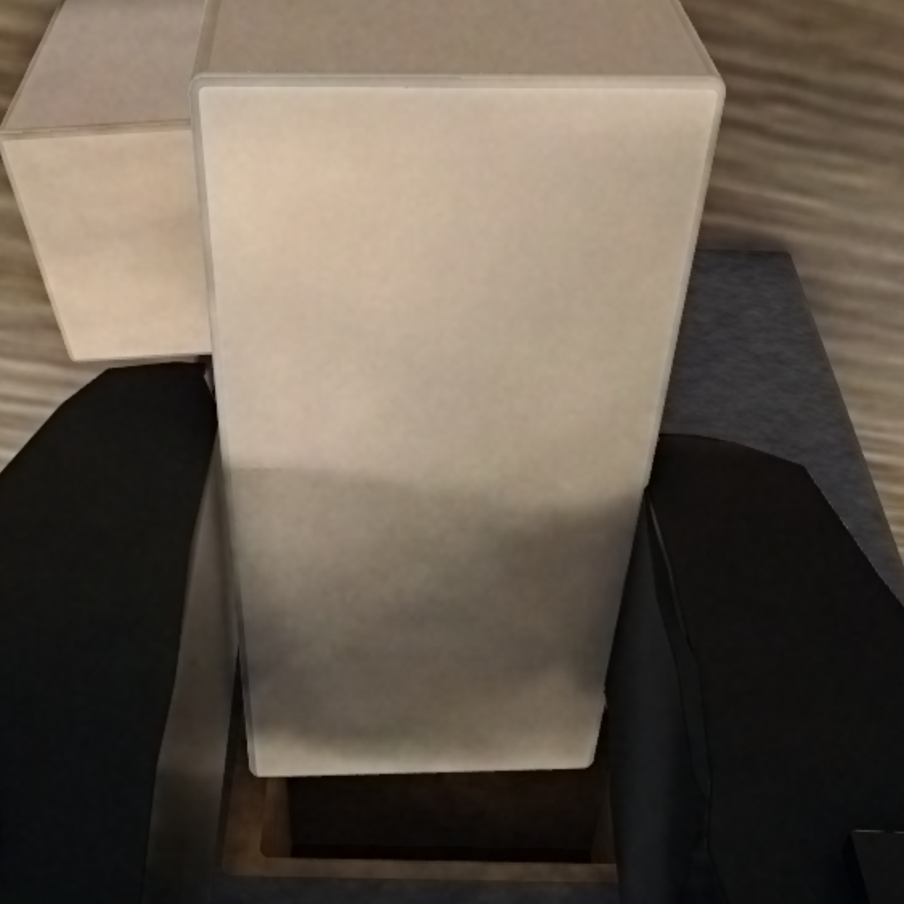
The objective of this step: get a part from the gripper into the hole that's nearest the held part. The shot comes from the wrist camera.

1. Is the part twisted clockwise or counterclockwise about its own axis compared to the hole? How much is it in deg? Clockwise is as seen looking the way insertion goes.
Counterclockwise, 5°
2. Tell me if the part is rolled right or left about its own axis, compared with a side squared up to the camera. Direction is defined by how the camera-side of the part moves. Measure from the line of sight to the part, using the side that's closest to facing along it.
Right
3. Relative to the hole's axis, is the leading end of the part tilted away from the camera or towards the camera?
Towards
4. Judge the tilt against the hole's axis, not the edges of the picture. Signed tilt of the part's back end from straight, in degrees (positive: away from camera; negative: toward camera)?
+3°
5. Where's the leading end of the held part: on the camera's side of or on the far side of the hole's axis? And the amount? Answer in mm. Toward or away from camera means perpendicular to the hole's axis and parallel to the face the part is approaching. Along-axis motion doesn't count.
Far side, 4.7 mm
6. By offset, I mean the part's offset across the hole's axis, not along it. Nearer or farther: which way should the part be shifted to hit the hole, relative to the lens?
Nearer
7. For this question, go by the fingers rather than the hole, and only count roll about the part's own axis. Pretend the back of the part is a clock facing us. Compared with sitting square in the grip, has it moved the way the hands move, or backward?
It has moved backward, 6°.
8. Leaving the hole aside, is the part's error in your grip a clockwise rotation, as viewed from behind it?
No
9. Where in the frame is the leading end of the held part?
[418, 708]
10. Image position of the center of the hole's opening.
[455, 766]
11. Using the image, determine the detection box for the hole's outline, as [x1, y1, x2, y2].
[257, 679, 651, 864]
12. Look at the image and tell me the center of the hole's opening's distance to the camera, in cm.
10.8 cm
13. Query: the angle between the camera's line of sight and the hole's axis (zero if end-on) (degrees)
32°
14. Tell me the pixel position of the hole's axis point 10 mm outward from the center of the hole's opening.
[461, 696]
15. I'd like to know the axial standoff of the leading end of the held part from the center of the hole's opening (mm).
1.2 mm
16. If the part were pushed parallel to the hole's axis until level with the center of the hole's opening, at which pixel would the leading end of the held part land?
[417, 717]
